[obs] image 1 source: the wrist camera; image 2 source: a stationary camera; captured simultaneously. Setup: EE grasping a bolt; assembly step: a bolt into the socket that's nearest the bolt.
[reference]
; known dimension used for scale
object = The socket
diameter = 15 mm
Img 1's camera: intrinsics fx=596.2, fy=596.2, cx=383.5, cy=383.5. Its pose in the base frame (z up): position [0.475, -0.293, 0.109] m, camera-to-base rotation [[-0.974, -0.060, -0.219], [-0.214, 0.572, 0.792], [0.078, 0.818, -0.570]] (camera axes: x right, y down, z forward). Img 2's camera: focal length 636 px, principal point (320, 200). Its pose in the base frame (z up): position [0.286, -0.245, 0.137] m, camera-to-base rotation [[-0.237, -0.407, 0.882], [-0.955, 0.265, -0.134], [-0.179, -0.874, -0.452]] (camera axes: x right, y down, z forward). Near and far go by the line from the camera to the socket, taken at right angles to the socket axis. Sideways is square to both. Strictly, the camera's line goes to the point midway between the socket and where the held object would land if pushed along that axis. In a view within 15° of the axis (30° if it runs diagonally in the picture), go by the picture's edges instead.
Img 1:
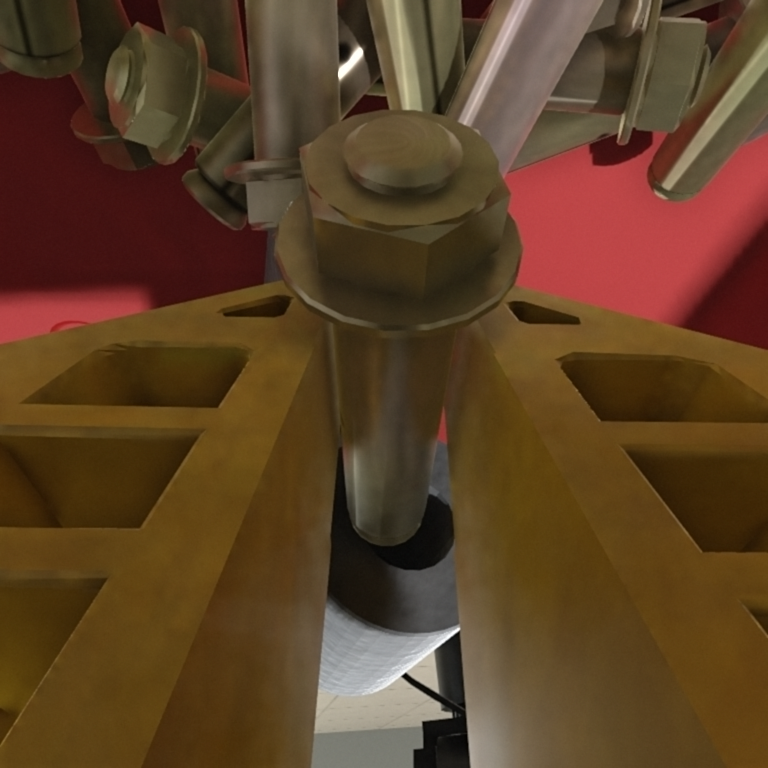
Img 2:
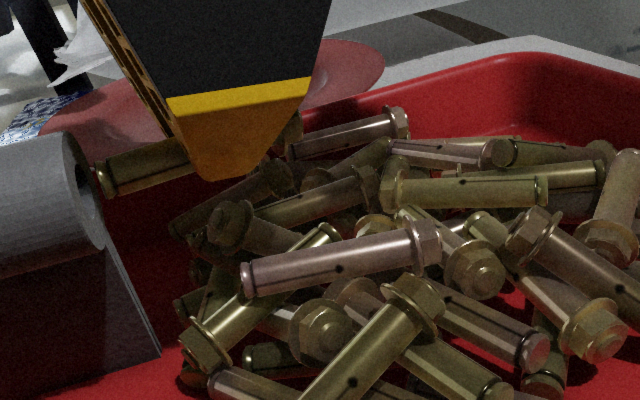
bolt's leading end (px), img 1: (386, 511)
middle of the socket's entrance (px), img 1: (408, 521)
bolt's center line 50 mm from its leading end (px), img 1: (397, 256)
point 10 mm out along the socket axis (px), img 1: (426, 494)
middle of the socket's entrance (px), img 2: (85, 190)
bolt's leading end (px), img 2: (99, 181)
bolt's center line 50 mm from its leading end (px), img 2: (267, 127)
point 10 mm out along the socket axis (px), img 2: (122, 181)
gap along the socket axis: 3.4 mm
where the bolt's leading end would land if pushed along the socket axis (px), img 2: (86, 184)
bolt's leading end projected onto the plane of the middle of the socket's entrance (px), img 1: (381, 520)

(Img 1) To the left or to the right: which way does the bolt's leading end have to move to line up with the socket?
right

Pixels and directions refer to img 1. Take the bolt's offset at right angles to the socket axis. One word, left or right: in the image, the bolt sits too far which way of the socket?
left

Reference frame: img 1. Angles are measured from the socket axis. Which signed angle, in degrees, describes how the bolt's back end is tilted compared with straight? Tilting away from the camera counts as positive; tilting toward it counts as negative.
-5.7°

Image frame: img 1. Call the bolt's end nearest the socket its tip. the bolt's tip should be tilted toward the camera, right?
yes

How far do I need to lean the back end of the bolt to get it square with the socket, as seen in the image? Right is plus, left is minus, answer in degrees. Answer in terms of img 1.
9.9°

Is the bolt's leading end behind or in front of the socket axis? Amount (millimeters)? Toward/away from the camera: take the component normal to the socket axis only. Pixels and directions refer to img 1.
in front, 2.3 mm

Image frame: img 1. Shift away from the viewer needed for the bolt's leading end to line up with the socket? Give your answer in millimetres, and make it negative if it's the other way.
2.3

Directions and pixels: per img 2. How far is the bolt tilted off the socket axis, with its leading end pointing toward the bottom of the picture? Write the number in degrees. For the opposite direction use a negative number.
3.3

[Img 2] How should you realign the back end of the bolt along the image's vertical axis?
Tilt it down

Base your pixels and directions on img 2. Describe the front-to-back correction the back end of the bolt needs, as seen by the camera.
Leaning toward the camera
